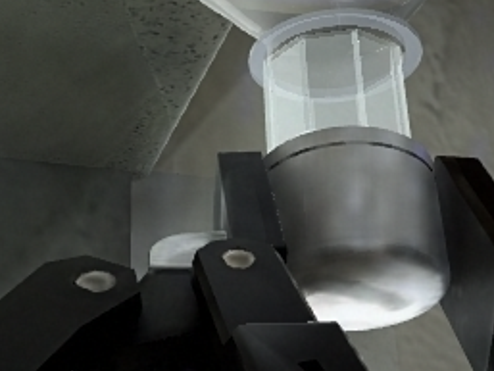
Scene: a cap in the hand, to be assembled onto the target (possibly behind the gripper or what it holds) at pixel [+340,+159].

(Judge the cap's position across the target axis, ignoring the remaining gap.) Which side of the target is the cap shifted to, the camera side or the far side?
The camera side, 3 mm.

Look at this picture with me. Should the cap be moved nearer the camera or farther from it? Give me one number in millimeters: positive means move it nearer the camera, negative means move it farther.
-3 mm

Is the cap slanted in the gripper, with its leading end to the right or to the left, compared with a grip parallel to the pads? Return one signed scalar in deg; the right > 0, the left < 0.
1

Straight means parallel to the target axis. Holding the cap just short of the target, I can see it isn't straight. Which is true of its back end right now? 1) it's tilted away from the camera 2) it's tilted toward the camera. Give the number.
2
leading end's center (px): (341, 175)
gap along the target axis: 4 mm
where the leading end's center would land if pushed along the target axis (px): (339, 153)
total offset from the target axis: 3 mm
